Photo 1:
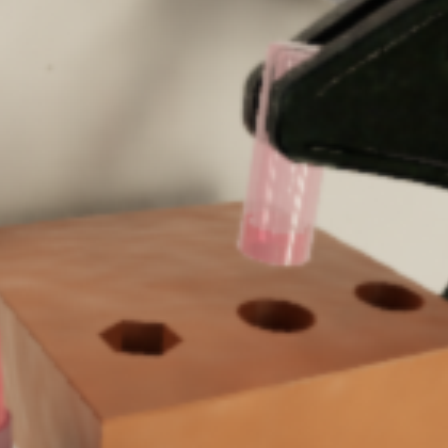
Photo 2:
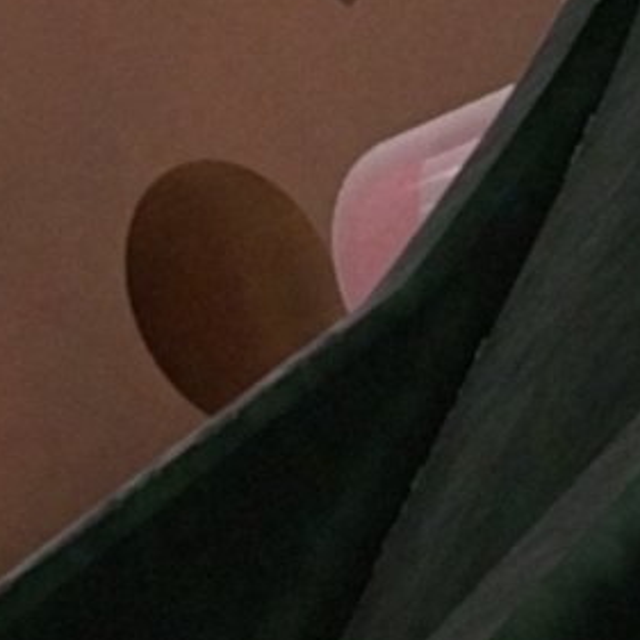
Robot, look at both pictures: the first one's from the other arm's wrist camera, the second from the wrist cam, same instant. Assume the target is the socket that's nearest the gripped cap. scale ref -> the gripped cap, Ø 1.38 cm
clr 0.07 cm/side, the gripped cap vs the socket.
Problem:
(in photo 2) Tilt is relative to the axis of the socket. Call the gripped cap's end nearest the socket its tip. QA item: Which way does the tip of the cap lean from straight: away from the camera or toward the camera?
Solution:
The tip leans 3° away from the camera.
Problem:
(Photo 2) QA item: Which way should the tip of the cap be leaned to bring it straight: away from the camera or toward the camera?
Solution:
The tip should be leaned 3° toward the camera.
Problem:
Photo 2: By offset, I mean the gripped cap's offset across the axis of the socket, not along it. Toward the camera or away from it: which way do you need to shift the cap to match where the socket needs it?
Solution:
Toward
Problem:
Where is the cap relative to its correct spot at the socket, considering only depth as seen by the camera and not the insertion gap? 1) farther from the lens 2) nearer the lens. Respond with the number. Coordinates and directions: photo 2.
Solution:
1
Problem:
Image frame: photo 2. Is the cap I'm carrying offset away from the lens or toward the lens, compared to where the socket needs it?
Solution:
It's offset away from the lens.
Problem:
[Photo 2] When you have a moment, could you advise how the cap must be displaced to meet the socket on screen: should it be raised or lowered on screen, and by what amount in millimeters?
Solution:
Raised, 3.0 mm
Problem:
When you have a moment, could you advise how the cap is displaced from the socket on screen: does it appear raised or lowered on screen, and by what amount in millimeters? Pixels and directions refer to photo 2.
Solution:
Lowered, 3.0 mm
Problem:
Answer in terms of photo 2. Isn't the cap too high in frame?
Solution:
No
